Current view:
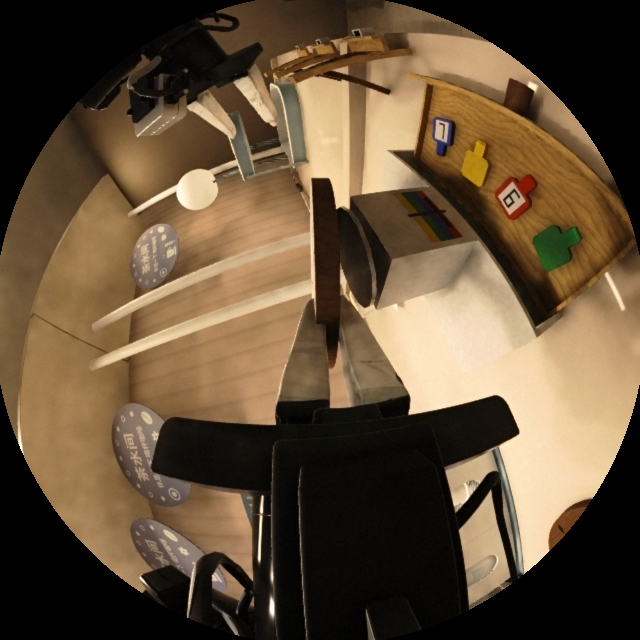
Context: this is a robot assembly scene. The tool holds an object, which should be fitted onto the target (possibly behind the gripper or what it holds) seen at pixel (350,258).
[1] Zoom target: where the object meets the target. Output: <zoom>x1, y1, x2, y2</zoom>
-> <zoom>160, 100, 480, 420</zoom>
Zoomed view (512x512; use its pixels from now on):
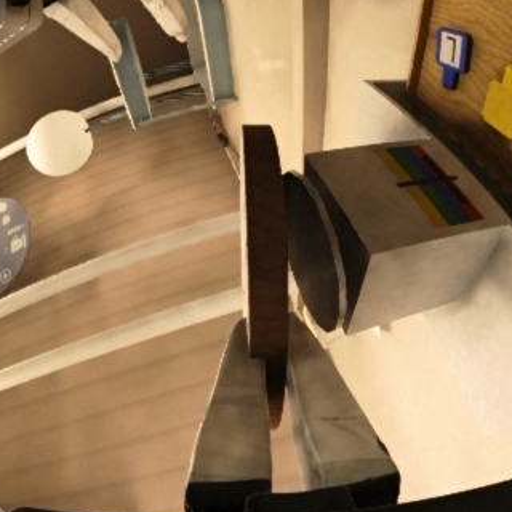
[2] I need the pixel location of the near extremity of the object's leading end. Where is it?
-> (288, 272)
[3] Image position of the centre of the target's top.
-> (304, 253)
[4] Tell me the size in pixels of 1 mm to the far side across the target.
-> 0.6
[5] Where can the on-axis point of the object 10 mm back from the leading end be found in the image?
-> (245, 277)
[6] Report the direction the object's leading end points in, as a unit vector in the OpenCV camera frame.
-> [1.00, -0.03, 0.04]
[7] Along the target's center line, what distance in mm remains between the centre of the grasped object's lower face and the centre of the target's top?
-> 19.2 mm
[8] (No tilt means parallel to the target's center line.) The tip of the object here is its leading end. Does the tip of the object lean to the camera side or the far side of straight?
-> It leans to the camera side, by 4°.
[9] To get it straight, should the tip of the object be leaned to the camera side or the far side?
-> Lean it 4° to the far side.
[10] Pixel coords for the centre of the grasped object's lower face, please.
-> (267, 277)
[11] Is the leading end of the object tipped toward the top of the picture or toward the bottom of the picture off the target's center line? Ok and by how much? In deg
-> 15° down
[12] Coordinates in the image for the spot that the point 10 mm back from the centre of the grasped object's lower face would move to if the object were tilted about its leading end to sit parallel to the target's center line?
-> (246, 283)
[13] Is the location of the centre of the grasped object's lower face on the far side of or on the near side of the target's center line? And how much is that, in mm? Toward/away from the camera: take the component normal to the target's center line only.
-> Unclear from this view: probably between 1.0 mm to the near side and 12.0 mm to the far side. I'd look again from closer, or from another side.
